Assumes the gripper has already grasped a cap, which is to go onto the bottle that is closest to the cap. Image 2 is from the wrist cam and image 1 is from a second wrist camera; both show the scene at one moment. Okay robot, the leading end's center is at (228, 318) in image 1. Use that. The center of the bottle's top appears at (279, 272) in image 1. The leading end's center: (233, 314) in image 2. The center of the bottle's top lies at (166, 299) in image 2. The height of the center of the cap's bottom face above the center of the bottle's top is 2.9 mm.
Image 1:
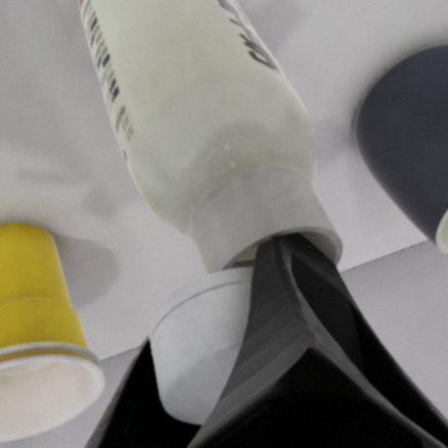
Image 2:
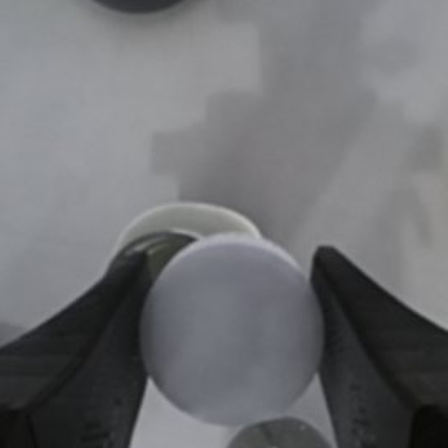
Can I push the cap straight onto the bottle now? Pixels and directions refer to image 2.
Not yet. Tilt the cap's tail end 6° up in the image, pivoting on its leading end. Shift the cap 16.4 mm left and 3.1 mm up in the image. Then guide it straight on.
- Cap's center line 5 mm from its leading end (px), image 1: (233, 336)
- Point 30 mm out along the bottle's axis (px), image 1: (334, 390)
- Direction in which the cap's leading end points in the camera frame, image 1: [-0.23, -0.64, 0.73]
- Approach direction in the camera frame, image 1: [-0.32, -0.67, 0.67]
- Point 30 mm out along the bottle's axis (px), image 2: (139, 320)
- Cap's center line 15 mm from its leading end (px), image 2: (231, 333)
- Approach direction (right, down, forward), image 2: [0.03, 0.06, 1.00]
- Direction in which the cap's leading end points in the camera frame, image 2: [0.01, -0.05, 1.00]
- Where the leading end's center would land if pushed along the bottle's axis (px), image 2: (233, 312)
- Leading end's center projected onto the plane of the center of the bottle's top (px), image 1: (225, 308)

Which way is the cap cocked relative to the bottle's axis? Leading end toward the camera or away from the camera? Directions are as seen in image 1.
Away

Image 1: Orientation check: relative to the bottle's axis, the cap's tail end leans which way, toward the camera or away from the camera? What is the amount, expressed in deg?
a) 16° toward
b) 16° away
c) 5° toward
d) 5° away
c
